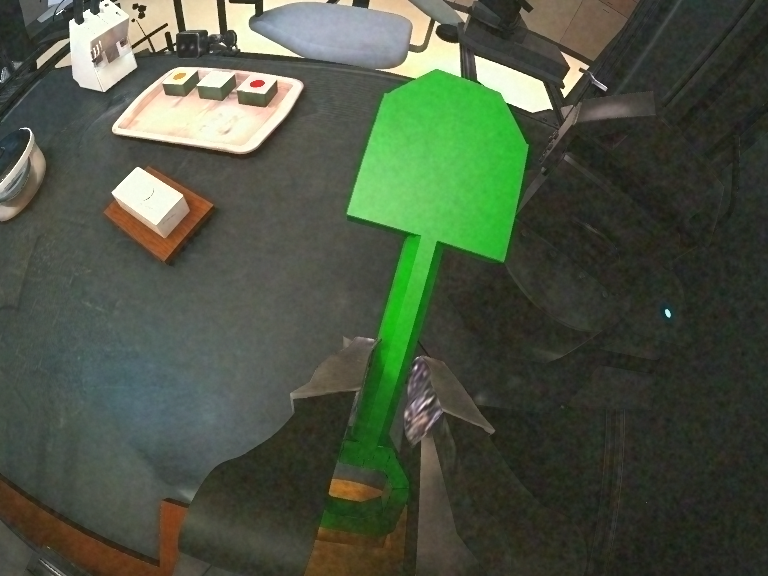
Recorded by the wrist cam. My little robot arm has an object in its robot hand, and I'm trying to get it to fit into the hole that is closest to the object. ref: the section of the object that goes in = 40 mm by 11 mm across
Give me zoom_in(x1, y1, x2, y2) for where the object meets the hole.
zoom_in(90, 106, 560, 576)
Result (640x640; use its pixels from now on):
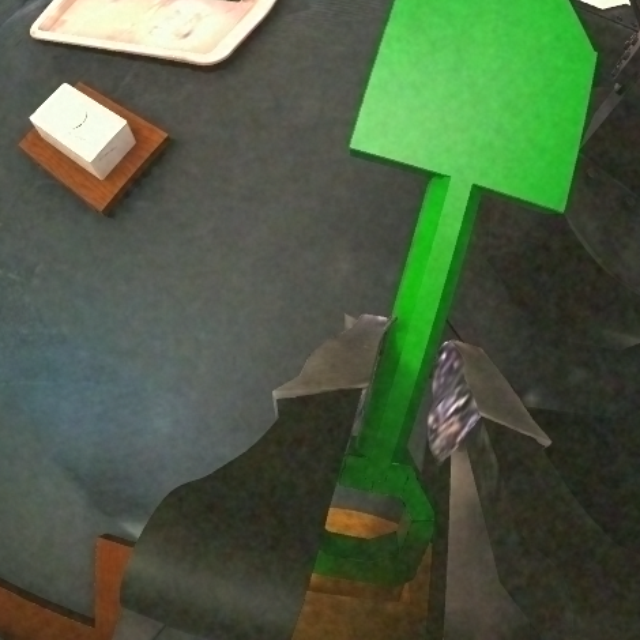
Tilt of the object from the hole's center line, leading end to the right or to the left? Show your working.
Leading end at (342, 567)
50 mm back along its center line: (386, 426)
If it were straight, that would be at (375, 427)
The difference has a component of 10.2 px to the right
At about 4.05 px/mm, that's 10.2 / 4.05 = 2.5 mm
Its tail end leans asin(2.5 / 50) = 3° that way, so its leading end points to the left
So: Left
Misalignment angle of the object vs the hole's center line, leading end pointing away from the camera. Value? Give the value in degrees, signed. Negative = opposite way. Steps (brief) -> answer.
Leading end at (342, 567)
50 mm back along its center line: (386, 426)
If it were straight, that would be at (375, 427)
The difference has a component of 4.0 px further from the camera
At about 1.78 px/mm, that's 4.0 / 1.78 = 2.2 mm
Its tail end leans asin(2.2 / 50) = 3° that way, so its leading end points nearer to the camera
So: -3
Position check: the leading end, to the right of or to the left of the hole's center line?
Left
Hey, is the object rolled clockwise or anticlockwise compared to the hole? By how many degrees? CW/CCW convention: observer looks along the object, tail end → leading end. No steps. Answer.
0°
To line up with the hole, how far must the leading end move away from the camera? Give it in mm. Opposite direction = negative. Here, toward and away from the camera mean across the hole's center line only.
5.0
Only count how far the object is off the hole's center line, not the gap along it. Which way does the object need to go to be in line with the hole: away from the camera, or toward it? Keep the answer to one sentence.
It needs to go away from the camera.
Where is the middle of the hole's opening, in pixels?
(345, 583)
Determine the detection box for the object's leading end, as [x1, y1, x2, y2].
[280, 543, 401, 588]
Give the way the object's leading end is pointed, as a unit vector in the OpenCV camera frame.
[-0.27, 0.96, 0.04]
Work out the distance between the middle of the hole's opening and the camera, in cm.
15.7 cm
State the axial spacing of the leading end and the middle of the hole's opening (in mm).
12.3 mm
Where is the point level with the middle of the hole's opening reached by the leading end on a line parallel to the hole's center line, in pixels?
(335, 592)
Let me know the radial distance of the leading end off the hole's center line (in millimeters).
5.5 mm
